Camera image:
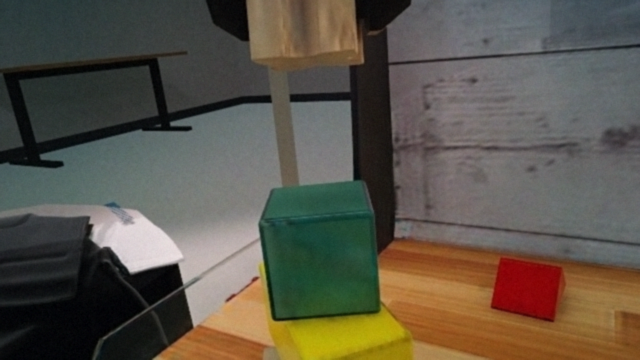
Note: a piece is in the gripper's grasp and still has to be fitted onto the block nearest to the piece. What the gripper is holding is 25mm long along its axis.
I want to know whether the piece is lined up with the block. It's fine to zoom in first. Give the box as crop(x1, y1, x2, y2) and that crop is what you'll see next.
crop(180, 0, 490, 310)
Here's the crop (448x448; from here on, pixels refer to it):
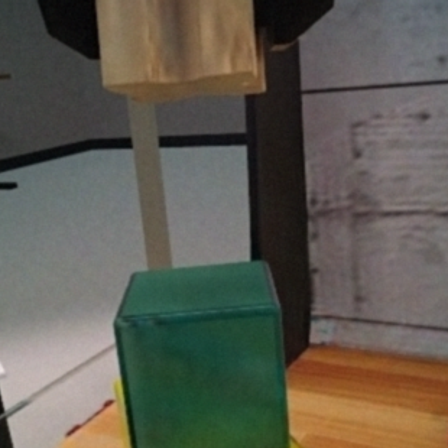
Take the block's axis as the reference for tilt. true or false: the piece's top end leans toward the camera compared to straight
false
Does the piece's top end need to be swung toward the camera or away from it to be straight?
The top end needs to be swung toward the camera.
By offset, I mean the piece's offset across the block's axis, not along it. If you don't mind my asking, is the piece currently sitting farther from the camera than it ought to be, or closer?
closer
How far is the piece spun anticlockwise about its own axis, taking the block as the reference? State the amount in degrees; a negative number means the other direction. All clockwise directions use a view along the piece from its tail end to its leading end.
-8
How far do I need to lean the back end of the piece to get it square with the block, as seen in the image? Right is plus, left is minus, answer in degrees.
-2°
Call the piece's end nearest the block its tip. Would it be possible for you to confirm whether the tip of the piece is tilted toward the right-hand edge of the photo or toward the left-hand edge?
It is tilted toward the left-hand edge.
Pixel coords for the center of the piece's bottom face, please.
(190, 90)
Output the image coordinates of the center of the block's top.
(197, 285)
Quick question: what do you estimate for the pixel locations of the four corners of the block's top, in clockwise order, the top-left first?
(130, 270), (267, 257), (281, 305), (110, 320)
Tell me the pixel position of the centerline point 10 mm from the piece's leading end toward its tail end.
(186, 31)
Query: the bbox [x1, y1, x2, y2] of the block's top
[110, 257, 281, 320]
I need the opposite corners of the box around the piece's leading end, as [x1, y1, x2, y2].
[101, 72, 266, 104]
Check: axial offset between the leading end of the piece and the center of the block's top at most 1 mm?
no
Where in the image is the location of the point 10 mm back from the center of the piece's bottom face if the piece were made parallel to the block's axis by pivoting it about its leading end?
(184, 30)
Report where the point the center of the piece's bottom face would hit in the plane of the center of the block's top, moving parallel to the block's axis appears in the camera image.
(211, 288)
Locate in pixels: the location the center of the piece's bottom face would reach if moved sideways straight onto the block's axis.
(176, 91)
